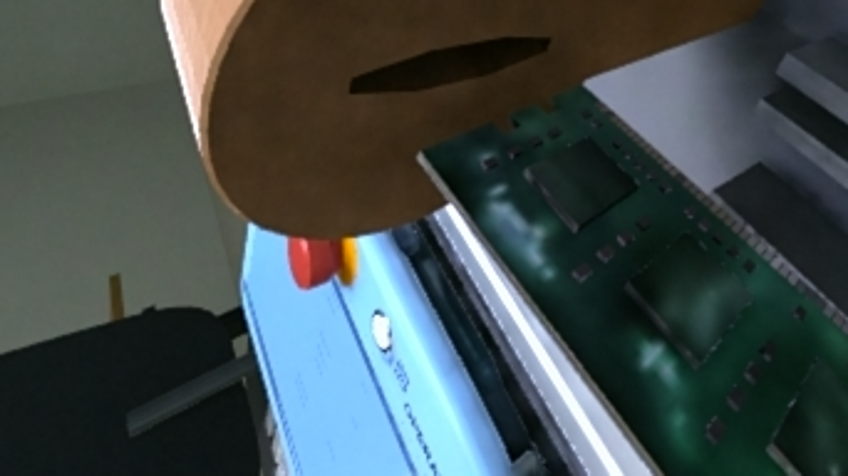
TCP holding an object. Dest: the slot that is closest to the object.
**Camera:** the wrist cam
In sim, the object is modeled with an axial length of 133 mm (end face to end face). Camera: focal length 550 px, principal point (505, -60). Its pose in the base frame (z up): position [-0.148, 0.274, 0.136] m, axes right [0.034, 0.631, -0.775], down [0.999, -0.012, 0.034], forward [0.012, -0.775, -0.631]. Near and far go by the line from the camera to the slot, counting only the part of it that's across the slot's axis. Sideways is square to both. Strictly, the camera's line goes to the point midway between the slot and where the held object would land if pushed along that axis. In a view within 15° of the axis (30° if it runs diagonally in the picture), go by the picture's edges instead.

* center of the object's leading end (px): (511, 116)
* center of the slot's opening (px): (463, 63)
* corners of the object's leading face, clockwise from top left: (419, 151), (582, 84), (580, 90), (417, 158)
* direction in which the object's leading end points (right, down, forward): [-0.63, -0.48, 0.61]
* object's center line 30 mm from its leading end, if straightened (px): (697, 335)
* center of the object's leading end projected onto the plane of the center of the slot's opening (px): (474, 72)

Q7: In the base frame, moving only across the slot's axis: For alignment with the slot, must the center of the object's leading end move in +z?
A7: yes

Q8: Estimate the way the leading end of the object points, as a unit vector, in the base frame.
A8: [-0.49, -0.87, 0.09]

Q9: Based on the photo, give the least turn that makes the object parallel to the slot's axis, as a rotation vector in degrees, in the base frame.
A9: [5, -2, 1]

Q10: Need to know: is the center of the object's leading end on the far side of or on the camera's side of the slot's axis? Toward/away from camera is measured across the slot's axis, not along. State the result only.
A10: far side

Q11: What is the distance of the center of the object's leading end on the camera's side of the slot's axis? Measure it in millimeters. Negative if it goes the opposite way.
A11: -3.3

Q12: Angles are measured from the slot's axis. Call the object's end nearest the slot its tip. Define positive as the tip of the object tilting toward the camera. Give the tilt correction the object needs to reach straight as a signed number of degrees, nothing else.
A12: -4.4

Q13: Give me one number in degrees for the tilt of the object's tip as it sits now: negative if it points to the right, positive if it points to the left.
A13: +3.1°

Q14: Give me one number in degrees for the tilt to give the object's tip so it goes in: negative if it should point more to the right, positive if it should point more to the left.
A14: -3.1°
